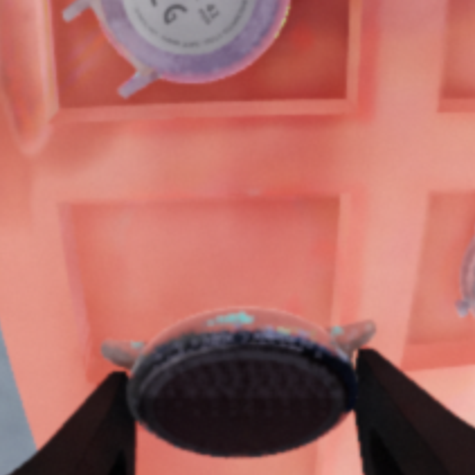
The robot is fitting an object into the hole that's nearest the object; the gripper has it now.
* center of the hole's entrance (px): (206, 299)
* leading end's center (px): (241, 363)
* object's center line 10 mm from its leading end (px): (242, 406)
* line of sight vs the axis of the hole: 34 deg
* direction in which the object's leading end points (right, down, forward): [-0.01, -0.60, 0.80]
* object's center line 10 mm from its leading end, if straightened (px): (243, 398)
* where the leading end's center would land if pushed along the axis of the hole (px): (237, 274)
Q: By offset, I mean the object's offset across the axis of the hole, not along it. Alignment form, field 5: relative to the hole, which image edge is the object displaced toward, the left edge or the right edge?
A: Right edge
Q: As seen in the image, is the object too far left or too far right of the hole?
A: Too far right
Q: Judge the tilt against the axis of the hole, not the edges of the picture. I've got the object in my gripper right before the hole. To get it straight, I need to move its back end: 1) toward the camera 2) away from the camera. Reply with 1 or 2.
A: 1
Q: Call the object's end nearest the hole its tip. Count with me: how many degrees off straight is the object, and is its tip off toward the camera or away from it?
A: 14 degrees, toward the camera.
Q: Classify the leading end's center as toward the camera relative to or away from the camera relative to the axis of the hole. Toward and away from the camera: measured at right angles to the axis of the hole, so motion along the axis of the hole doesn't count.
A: toward
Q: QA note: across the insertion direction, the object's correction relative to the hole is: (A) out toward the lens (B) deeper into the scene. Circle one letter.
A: B
